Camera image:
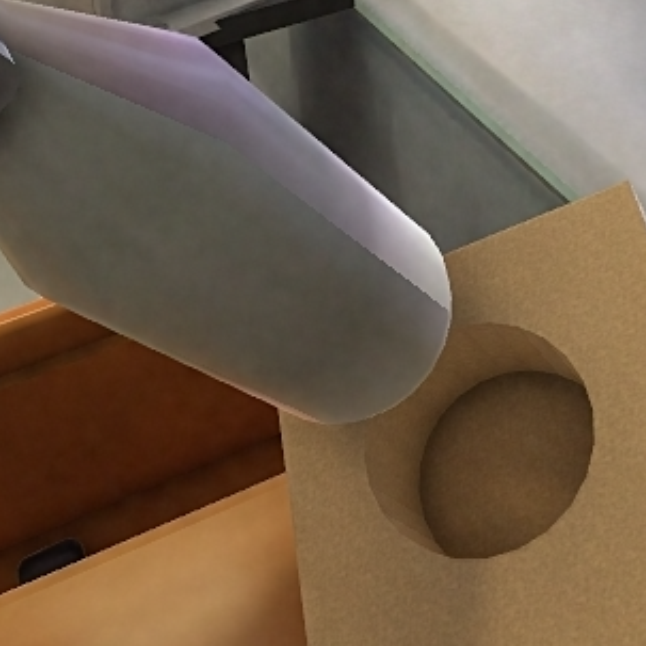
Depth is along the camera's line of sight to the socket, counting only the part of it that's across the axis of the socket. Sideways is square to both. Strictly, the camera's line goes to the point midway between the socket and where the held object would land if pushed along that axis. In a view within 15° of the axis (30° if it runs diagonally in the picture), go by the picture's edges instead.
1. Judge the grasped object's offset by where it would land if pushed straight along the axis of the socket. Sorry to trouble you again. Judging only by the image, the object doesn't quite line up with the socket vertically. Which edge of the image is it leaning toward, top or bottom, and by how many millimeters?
Top, 3.2 mm
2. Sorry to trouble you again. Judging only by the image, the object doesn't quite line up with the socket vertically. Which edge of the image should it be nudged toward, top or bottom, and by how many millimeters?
Bottom, 3.2 mm
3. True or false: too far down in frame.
False
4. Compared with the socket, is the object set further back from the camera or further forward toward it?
Further back
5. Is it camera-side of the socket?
No.
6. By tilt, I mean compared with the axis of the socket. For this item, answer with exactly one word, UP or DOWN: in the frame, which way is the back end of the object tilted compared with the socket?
DOWN
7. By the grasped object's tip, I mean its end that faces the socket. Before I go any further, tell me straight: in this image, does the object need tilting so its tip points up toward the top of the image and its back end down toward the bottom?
No
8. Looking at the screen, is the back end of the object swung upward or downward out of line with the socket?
downward
